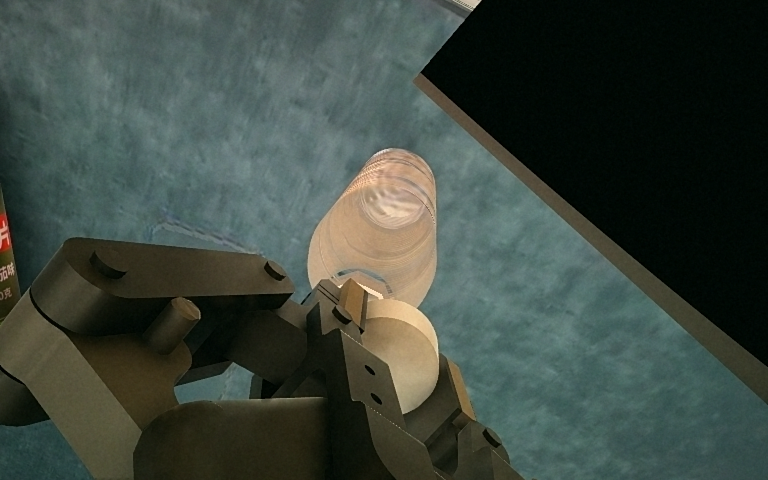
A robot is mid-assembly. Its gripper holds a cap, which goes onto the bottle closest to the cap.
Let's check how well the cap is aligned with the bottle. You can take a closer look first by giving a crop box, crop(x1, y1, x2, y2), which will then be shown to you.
crop(240, 190, 500, 450)
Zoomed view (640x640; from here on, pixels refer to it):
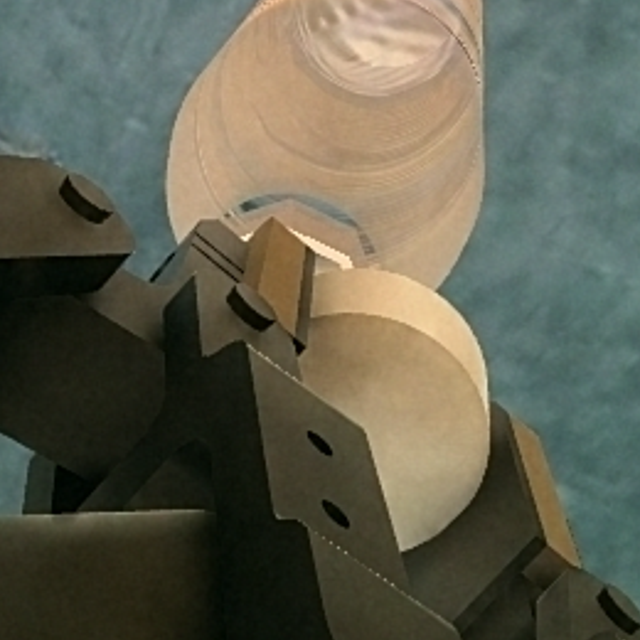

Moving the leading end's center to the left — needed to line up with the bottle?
yes

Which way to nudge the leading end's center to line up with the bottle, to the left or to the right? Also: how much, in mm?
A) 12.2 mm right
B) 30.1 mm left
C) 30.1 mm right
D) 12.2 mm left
D

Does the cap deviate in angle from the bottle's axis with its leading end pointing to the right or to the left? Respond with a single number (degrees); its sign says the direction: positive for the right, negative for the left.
-1

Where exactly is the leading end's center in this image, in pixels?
(360, 386)

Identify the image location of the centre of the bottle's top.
(276, 316)

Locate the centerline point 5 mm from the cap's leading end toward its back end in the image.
(357, 405)

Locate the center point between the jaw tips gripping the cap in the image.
(348, 402)

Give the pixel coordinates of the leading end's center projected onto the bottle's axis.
(261, 361)

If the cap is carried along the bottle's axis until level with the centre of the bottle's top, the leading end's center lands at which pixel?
(368, 338)
